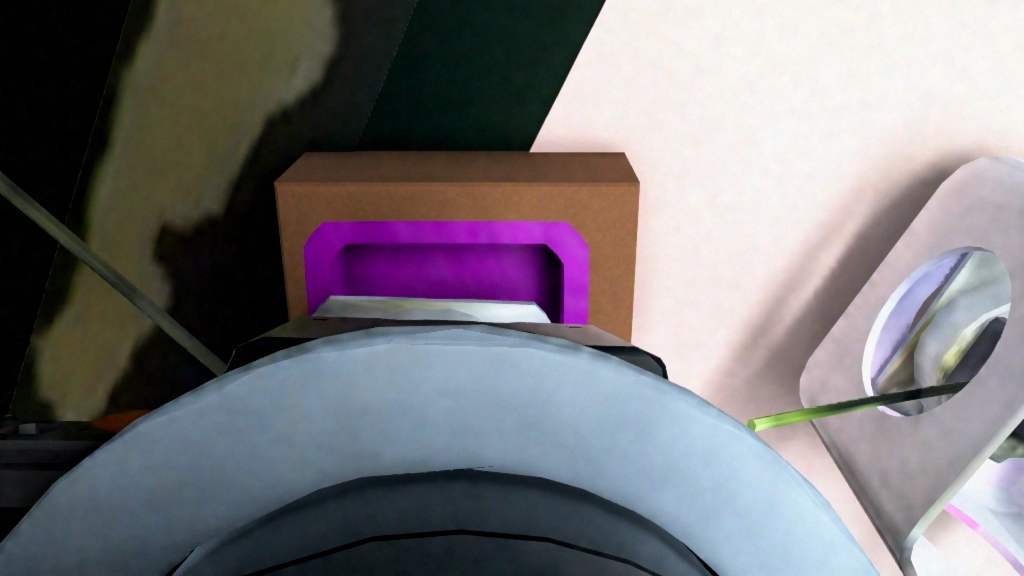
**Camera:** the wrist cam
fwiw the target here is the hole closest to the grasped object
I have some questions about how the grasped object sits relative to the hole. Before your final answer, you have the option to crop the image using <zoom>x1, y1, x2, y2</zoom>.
<zoom>130, 86, 620, 576</zoom>
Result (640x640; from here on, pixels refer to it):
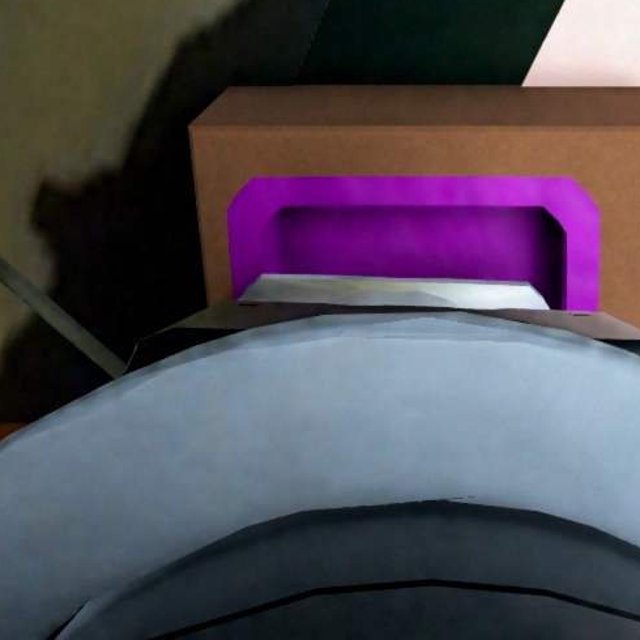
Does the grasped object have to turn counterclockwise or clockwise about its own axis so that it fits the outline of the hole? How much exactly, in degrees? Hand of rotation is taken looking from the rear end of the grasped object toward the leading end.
4 degrees counterclockwise
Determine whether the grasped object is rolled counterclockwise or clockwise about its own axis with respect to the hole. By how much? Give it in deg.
4 degrees clockwise
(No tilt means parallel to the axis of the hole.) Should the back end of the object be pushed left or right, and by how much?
Left, 4°
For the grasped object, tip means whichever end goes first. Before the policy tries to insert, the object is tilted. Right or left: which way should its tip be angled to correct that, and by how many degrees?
Right, 4 degrees
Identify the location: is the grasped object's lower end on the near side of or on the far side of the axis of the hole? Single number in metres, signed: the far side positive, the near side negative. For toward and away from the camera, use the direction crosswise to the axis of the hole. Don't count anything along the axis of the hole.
0.0085
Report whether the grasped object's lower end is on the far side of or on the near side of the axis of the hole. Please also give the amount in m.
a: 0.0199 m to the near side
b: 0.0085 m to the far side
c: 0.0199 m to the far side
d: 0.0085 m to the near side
b
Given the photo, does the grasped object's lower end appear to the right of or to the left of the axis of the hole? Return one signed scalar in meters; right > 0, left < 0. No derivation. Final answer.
-0.0019
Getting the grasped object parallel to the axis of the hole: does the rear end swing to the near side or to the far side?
far side
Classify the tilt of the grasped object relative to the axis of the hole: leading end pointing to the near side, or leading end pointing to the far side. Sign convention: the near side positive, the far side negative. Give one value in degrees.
-2
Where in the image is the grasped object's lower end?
(392, 404)
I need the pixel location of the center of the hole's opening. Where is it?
(416, 337)
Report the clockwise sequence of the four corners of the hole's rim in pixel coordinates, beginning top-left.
(256, 205), (569, 205), (563, 458), (278, 457)
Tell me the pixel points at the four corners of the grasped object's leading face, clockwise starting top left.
(235, 268), (553, 278), (532, 525), (242, 522)
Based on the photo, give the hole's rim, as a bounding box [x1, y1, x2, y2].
[256, 205, 569, 458]
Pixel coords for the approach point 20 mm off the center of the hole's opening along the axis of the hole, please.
(406, 391)
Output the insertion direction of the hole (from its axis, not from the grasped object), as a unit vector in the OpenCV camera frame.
[0.01, -0.37, 0.93]
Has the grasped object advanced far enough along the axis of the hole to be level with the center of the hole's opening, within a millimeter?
no
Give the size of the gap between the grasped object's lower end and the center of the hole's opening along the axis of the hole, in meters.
0.0099
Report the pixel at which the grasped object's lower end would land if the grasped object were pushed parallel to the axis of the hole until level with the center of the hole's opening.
(398, 377)
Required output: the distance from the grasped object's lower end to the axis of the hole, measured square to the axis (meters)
0.0087
